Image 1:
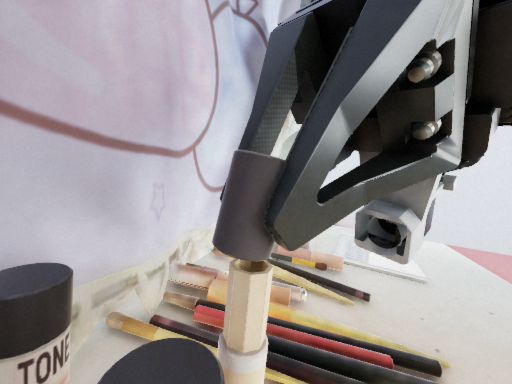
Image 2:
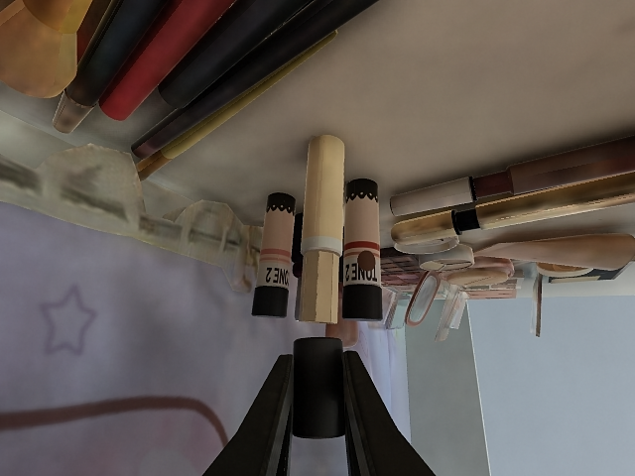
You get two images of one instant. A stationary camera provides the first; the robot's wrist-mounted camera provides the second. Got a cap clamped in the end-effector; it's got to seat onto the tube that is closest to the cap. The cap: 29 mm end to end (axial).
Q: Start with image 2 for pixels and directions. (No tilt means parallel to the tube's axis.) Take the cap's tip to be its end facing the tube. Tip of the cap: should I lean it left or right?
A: Right.

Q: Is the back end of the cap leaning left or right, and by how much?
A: Right, 4°

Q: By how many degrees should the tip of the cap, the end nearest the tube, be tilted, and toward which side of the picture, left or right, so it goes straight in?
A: 4° to the right

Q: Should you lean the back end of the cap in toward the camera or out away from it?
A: away

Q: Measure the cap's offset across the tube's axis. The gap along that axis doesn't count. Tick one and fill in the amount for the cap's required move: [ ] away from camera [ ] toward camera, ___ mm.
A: Toward camera, 5 mm

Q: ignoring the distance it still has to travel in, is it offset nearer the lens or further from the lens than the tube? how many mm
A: further from the lens, 5 mm
